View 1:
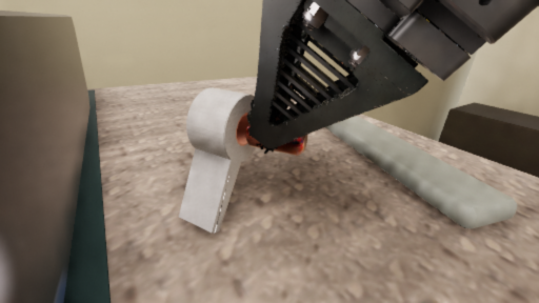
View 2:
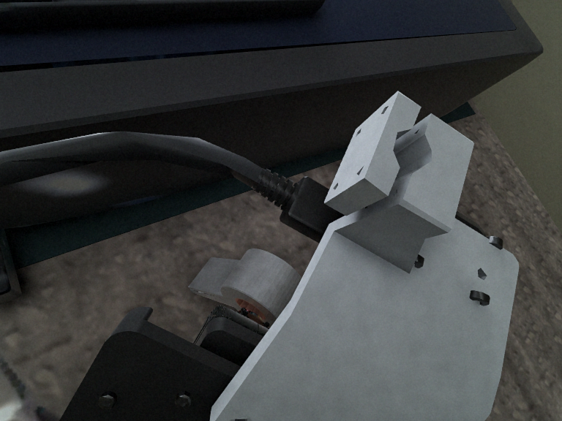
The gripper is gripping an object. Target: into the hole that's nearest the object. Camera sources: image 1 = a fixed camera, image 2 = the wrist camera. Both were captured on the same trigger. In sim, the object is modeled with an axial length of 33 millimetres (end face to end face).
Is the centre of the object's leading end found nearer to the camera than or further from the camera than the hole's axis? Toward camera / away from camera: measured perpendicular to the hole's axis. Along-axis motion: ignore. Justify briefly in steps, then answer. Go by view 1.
View 1: leading end at [249, 132], hole at [245, 129]
View 2: leading end at [251, 313], hole at [250, 309]
Let g be the gap along the axis, d the offset away from view 1's camera, and s the offset downward in view 1
s ≈ 1.1 mm
In view 1 it looks 2.6 mm out along the axis: 0.86 g + 0.52 d = 2.6
In view 2 it looks 2.2 mm across the axis (right is positive): 0.81 d - 0.59 s = 2.2
Solving: g = 0.9 mm, d = 3.5 mm
Final answer: Further
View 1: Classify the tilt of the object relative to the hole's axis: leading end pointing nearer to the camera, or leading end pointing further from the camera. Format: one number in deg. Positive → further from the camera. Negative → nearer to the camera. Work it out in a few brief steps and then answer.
If it were straight, the object would be seen about 60° from end-on
It's seen about 68° from end-on
Its rear end leans 68 - 60 = 8° further from the camera, so its leading end points nearer to the camera
Final answer: -8
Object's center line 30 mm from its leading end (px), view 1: [300, 142]
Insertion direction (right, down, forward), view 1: [-0.87, -0.24, 0.42]
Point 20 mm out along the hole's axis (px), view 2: [228, 342]
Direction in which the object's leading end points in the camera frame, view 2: [0.38, -0.79, 0.48]
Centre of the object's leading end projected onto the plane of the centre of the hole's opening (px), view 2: [252, 312]
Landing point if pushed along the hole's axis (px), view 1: [248, 132]
